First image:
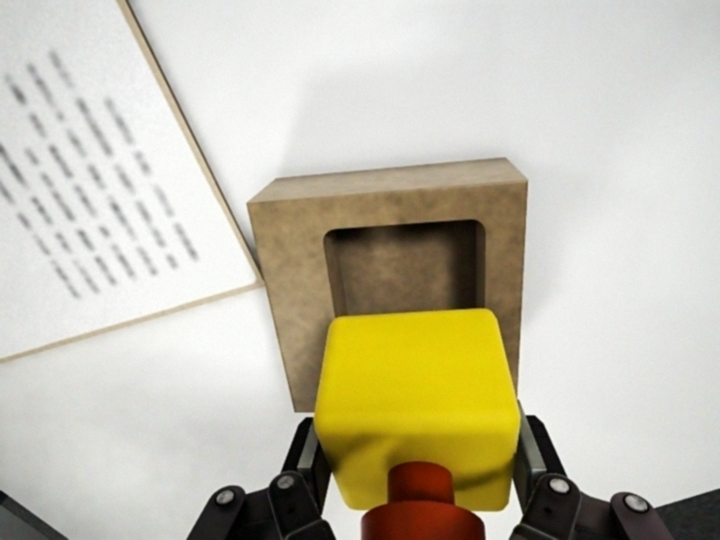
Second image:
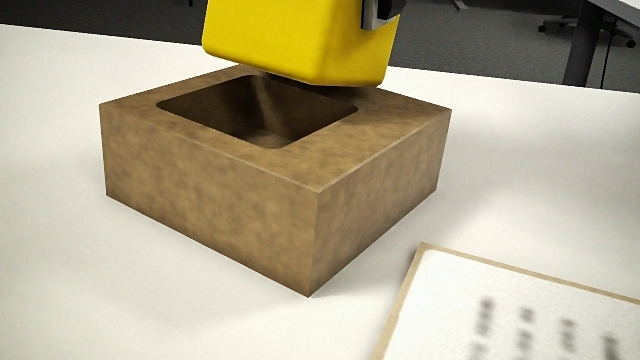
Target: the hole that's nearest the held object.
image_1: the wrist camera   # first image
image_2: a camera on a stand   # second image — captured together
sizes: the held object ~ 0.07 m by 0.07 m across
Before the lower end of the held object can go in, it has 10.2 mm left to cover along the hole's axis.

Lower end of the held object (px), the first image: [415, 359]
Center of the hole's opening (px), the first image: [406, 296]
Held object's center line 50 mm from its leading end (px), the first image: [419, 463]
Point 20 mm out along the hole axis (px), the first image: [406, 319]
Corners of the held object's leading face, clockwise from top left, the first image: [334, 314], [489, 305], [484, 398], [357, 401]
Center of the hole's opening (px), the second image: [260, 106]
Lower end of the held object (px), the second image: [294, 72]
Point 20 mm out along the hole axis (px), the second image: [262, 65]
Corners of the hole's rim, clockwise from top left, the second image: [149, 104], [251, 73], [363, 108], [273, 151]
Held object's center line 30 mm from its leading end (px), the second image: [306, 11]
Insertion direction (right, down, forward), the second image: [-0.09, 0.89, 0.46]
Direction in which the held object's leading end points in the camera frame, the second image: [-0.21, 0.94, 0.25]
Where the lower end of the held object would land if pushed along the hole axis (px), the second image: [292, 91]
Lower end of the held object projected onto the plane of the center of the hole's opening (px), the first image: [415, 346]
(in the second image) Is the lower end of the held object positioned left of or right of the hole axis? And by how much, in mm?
Right, 15.1 mm
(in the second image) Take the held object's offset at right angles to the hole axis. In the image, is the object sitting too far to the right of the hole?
Yes
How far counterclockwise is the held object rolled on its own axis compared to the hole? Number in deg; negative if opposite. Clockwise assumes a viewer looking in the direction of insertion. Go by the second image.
1
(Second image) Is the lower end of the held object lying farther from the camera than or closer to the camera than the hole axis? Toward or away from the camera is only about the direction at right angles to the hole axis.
Farther
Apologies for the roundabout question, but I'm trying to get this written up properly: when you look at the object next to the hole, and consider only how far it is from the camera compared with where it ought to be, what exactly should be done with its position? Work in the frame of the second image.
Move it closer to the camera
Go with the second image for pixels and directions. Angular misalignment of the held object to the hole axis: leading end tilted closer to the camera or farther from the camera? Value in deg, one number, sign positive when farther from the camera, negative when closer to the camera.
-12
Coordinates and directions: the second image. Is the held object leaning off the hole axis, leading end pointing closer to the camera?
Yes
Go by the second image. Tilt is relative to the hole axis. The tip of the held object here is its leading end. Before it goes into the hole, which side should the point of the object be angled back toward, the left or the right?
It should be angled back toward the right.
